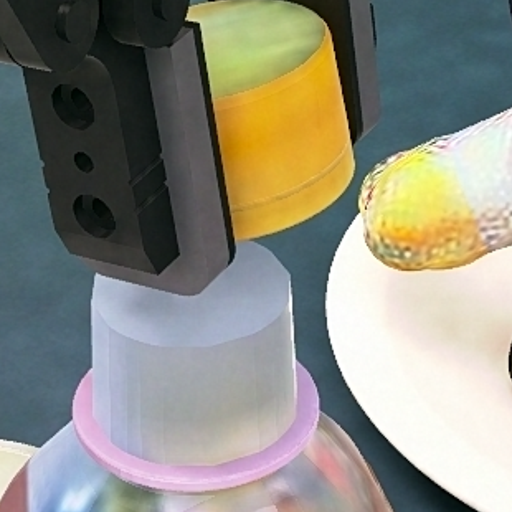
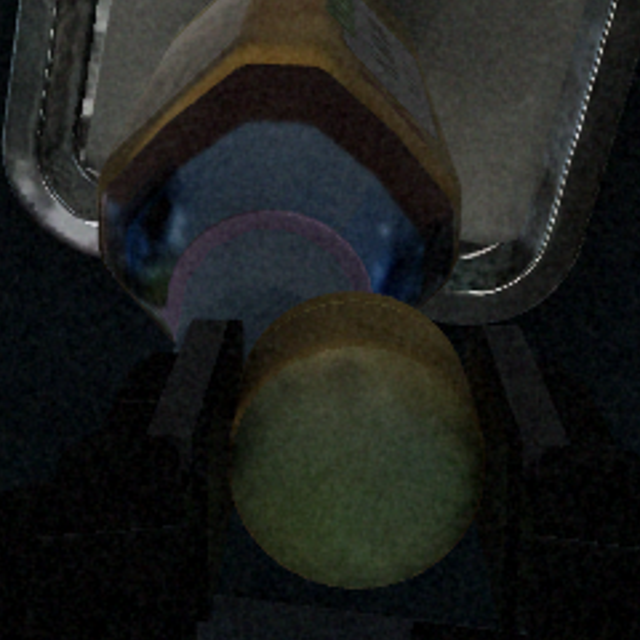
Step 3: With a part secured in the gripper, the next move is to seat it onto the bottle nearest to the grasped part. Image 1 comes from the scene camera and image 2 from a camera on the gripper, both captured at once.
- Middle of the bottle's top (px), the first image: (191, 287)
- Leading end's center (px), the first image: (237, 184)
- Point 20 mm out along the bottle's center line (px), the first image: (183, 161)
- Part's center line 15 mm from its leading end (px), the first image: (216, 86)
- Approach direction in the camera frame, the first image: [0.09, 0.84, 0.53]
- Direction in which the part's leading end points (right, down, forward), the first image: [0.23, 0.87, 0.43]
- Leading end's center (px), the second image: (352, 402)
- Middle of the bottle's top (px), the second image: (263, 371)
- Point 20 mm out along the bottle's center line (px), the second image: (254, 450)
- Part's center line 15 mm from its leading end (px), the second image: (354, 447)
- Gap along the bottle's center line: 8.9 mm
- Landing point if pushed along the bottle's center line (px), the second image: (352, 370)
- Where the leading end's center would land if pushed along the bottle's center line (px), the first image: (239, 239)
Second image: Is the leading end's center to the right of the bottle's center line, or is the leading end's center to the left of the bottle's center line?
Right
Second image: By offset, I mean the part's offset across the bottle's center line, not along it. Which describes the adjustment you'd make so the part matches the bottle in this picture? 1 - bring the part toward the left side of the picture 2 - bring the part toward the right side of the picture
1
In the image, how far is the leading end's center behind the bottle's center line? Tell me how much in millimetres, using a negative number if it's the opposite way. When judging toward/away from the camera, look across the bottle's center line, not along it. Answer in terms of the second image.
-1.0
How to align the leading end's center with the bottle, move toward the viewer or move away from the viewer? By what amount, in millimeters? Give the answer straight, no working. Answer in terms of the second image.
1.0 mm away
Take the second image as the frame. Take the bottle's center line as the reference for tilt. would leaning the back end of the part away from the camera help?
yes
